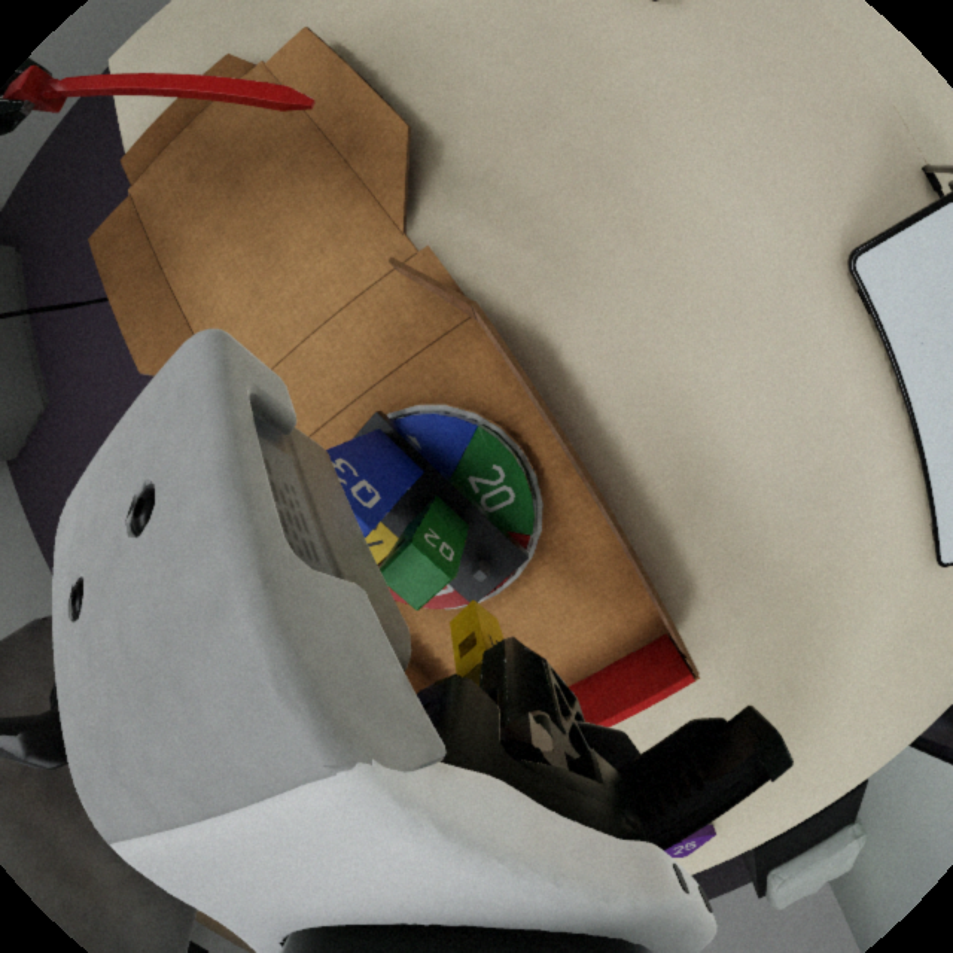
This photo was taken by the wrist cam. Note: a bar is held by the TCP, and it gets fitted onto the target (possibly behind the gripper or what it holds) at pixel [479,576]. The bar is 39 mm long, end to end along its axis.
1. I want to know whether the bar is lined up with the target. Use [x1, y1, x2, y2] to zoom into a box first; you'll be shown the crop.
[410, 520, 560, 670]
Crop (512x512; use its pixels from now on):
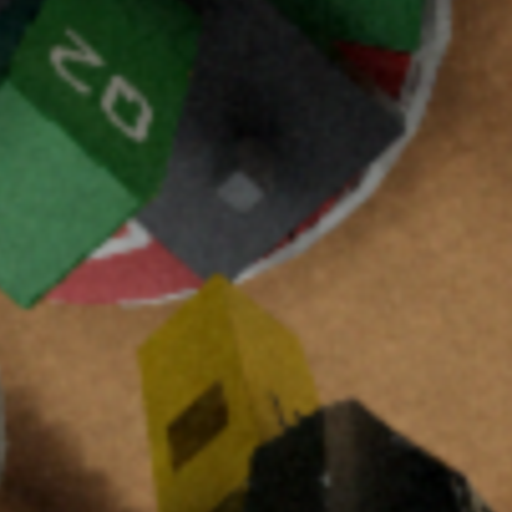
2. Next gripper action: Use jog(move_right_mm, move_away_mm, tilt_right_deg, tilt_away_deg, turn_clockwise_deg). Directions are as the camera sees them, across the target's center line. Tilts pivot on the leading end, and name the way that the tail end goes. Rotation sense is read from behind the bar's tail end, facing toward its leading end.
jog(0.0, -2.9, -10, 5, 0)
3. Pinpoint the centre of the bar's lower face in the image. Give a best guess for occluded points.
(218, 344)
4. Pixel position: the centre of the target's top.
(239, 192)
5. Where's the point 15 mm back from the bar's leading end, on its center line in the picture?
(233, 408)
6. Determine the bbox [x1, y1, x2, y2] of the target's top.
[210, 166, 268, 218]
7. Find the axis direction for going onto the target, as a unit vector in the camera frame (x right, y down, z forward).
[0.07, -0.22, 0.97]
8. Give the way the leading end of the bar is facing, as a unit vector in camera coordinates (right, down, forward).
[-0.12, -0.17, 0.98]
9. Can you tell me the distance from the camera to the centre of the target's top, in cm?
20.4 cm
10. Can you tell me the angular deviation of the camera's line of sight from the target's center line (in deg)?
27 deg
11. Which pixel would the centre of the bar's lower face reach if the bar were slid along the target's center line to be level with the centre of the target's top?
(237, 210)
